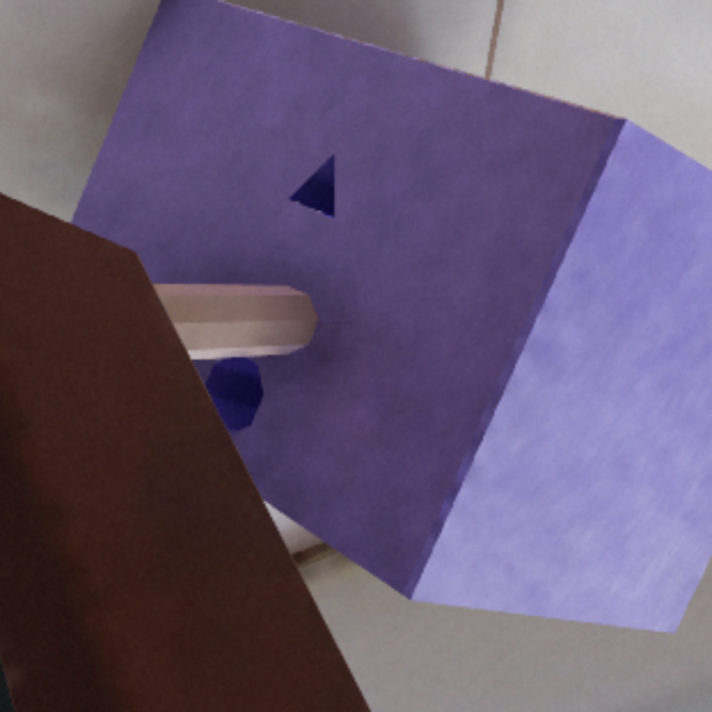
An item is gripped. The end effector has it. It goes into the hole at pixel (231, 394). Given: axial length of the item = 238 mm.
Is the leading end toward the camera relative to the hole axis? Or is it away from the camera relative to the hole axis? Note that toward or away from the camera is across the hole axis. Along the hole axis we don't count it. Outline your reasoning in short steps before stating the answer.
Leading end at (287, 319), hole at (231, 394)
Gap along the axis ≈ 3.5 mm
Pushed straight in, it lands at (310, 327)
Its miss has a component of 57.1 px toward the camera
Scale that way ≈ 7.13 px/mm
Offset = 57.1 / 7.13 = 8.0 mm
Final answer: Toward
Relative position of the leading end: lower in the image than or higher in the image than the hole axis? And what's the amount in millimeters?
8.9 mm higher
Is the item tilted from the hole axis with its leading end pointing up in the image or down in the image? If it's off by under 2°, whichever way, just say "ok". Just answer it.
Up
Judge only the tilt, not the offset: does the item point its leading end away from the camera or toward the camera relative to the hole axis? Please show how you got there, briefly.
If it were straight, the item would be seen about 43° from end-on
It's seen about 27° from end-on
Its back end leans 43 - 27 = 16° toward the camera, so its leading end points away from the camera
Final answer: Away
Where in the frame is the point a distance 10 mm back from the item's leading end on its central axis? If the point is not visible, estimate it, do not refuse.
(238, 320)
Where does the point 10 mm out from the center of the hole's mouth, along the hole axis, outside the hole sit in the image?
(164, 377)
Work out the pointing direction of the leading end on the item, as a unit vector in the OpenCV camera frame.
[0.53, 0.00, 0.85]
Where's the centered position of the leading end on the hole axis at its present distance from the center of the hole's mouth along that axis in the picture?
(208, 388)
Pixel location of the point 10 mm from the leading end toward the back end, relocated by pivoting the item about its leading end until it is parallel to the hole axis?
(218, 298)
